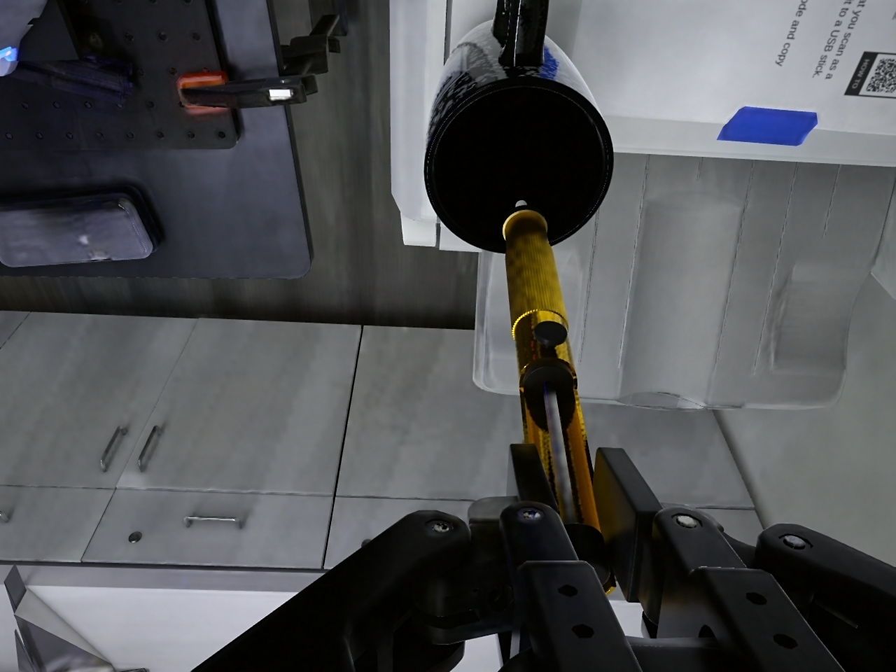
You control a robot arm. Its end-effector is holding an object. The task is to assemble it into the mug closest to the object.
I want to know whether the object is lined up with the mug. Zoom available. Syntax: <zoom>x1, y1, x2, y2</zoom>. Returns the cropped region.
<zoom>310, 10, 670, 370</zoom>
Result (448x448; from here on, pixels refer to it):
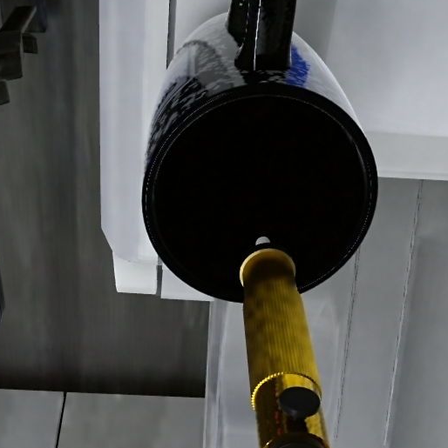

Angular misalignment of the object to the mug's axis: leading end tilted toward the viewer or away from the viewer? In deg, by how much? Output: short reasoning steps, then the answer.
If it were straight, the object would be seen about 29° from end-on
It's seen about 28° from end-on
Its rear end leans 29 - 28 = 1° toward the viewer, so its leading end points away from the viewer
Answer: away, 1°

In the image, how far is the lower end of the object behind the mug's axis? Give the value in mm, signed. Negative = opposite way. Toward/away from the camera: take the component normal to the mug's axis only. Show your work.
Leading end at (262, 242), mug at (258, 205)
Gap along the axis ≈ 2.0 mm
Pushed straight in, it lands at (262, 240)
Its miss has a component of 34.3 px away from the viewer
Scale that way ≈ 2.41 px/mm
Offset = 34.3 / 2.41 = 14.2 mm
Answer: 14.2

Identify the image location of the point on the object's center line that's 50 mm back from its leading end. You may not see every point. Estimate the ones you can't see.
(273, 313)

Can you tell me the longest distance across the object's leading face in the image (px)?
15 px

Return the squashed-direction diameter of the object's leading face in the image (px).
13 px

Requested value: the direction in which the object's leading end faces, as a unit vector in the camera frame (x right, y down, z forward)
[0.02, -0.63, 0.78]
